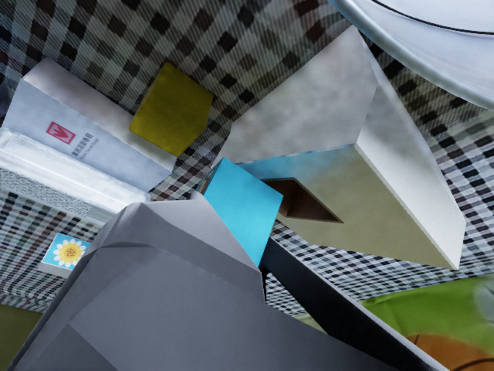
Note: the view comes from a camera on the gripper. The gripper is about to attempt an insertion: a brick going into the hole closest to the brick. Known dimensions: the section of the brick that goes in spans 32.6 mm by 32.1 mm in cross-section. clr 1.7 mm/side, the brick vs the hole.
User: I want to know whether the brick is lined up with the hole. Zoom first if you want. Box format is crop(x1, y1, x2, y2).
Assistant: crop(90, 30, 380, 320)
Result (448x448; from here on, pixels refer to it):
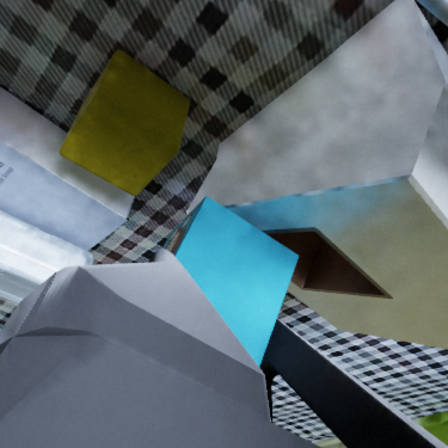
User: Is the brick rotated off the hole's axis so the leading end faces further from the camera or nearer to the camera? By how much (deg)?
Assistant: Further, 9°
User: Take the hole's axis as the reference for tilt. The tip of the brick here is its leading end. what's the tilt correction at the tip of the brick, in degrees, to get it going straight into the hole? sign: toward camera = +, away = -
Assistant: +9°
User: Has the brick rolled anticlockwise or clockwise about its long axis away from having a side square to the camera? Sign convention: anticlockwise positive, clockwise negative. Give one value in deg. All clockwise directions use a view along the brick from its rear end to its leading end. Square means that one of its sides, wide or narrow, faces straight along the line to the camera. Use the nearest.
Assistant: -14
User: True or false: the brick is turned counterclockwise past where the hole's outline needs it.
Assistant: True
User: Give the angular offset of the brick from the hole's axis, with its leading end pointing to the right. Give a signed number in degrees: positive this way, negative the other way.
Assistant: -2
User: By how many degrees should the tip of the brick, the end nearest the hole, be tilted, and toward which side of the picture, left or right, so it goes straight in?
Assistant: 2° to the right
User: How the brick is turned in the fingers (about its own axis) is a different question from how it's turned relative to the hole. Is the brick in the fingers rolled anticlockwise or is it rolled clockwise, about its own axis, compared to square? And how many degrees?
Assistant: Anticlockwise, 6°
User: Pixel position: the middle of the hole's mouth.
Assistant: (307, 264)
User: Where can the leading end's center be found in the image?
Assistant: (230, 242)
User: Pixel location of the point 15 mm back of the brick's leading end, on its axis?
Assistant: (211, 283)
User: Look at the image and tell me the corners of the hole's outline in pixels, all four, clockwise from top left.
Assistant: (236, 235), (314, 230), (385, 295), (303, 288)
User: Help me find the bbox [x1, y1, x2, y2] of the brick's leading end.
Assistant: [171, 194, 300, 280]
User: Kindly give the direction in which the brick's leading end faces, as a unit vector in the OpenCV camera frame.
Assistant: [0.37, -0.80, 0.48]
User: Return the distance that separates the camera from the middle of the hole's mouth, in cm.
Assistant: 13.6 cm
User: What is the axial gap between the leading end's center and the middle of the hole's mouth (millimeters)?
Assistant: 5.4 mm
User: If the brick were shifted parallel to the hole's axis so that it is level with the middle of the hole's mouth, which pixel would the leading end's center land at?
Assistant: (238, 228)
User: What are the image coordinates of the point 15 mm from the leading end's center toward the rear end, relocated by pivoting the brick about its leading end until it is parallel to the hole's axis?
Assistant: (209, 285)
